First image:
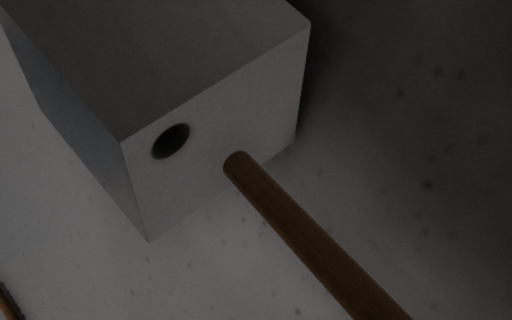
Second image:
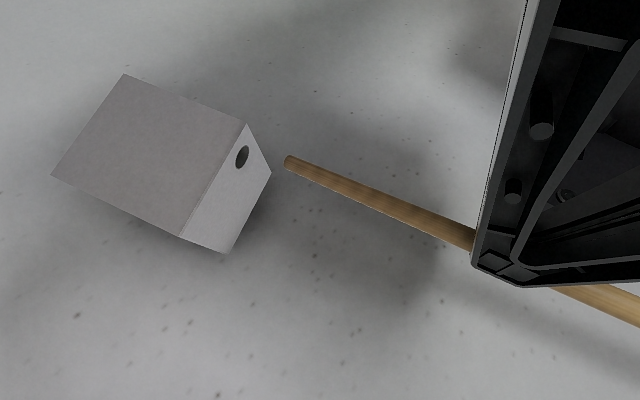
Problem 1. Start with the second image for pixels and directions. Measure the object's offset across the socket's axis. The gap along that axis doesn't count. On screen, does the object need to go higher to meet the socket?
No
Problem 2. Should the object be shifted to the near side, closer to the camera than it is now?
Yes
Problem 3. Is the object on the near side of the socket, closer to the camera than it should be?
No
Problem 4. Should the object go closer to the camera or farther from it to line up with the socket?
Closer
